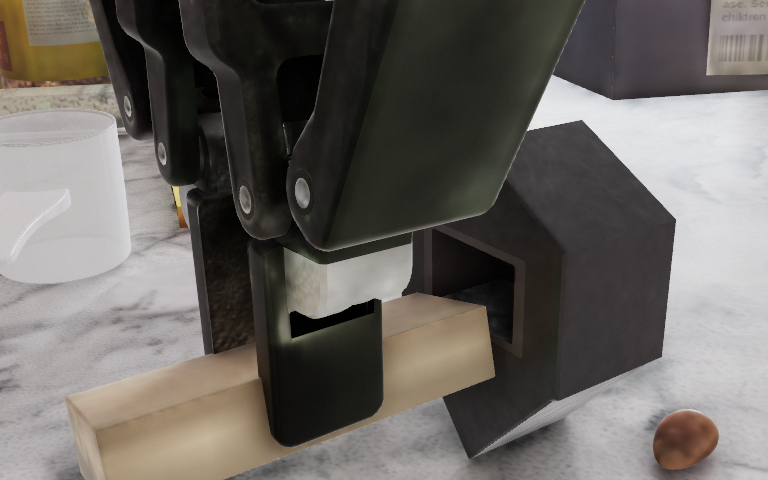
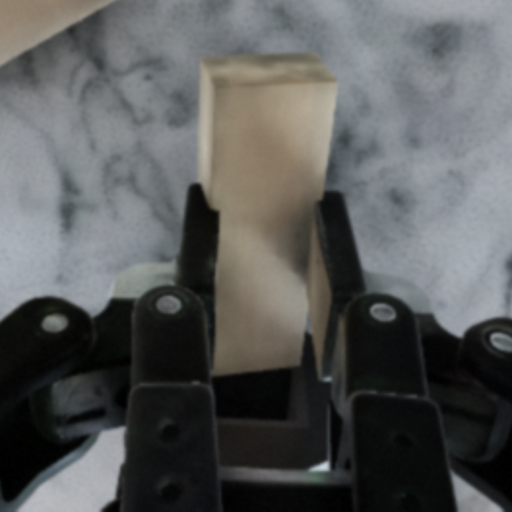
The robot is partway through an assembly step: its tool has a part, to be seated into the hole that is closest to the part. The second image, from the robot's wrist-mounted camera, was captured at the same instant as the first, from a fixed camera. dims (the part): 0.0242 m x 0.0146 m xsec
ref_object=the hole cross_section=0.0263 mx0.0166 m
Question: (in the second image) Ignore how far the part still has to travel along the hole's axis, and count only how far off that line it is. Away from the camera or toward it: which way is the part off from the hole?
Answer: away

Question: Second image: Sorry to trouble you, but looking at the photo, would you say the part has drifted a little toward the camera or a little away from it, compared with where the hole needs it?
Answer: away

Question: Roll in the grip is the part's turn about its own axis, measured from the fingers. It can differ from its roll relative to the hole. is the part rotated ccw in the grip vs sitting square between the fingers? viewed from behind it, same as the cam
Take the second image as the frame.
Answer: yes

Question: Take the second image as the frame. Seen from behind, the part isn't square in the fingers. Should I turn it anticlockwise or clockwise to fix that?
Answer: clockwise

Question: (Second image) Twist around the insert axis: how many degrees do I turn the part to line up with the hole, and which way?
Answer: 14°, clockwise

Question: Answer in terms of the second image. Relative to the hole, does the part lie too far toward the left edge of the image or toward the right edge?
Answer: It lies too far toward the right edge.

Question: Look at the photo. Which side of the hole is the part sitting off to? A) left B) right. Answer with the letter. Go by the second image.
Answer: B

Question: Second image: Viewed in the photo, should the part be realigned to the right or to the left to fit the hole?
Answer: Left
